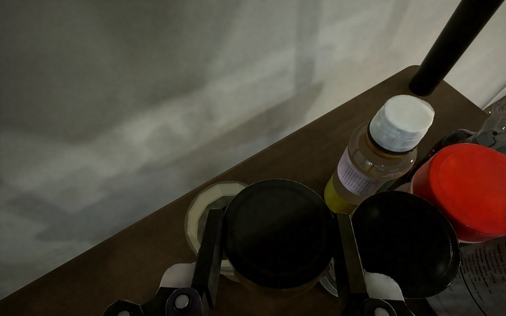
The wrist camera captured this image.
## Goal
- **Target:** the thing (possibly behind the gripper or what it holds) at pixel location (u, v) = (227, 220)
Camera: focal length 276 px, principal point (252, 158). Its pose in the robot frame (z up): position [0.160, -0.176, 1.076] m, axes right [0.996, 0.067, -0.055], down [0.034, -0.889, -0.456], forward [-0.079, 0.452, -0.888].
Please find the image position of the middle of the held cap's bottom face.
(276, 243)
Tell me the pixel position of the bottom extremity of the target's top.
(225, 264)
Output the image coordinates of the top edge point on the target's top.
(228, 182)
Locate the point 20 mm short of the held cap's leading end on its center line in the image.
(277, 227)
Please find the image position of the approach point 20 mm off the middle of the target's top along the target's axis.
(221, 210)
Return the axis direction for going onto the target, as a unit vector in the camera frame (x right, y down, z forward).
[0.06, 0.46, 0.89]
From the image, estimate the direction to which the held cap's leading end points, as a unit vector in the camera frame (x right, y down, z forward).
[0.04, 0.61, 0.79]
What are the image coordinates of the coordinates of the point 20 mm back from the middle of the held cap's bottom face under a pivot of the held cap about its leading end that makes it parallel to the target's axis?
(277, 235)
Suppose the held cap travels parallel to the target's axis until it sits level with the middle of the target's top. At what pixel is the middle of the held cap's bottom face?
(276, 245)
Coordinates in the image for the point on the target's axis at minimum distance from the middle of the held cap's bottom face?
(225, 216)
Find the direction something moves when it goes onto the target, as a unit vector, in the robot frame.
[0.00, 0.00, -1.00]
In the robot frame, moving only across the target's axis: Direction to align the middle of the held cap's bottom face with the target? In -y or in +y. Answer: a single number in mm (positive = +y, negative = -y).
12.8
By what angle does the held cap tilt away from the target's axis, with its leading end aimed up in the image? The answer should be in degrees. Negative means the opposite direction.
-10
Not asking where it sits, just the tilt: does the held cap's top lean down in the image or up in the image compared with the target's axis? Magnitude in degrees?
up, 10°
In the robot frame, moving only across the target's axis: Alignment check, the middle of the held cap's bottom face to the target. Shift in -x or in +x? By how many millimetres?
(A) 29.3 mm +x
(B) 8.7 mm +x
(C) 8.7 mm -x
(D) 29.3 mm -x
D
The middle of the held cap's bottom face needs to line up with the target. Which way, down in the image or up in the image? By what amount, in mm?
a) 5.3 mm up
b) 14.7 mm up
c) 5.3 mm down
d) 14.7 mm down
b
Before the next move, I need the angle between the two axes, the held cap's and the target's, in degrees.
10°
